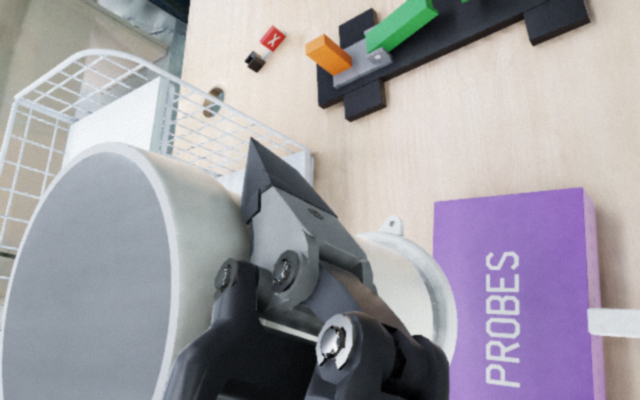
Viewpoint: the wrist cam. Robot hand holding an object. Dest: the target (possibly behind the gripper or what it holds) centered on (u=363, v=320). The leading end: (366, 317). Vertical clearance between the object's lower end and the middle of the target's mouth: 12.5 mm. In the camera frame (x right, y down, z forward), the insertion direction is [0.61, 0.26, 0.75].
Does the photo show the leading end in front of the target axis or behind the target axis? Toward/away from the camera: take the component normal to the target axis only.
In front
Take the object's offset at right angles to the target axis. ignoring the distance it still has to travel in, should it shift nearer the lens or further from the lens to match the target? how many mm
further from the lens, 9.6 mm
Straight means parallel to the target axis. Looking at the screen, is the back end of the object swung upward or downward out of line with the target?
downward
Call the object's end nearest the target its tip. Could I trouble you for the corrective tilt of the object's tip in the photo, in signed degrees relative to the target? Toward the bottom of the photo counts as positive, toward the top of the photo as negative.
+4.2°
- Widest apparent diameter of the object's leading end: 151 px
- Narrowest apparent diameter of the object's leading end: 123 px
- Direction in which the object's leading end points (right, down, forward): [0.62, 0.19, 0.76]
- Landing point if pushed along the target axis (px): (380, 319)
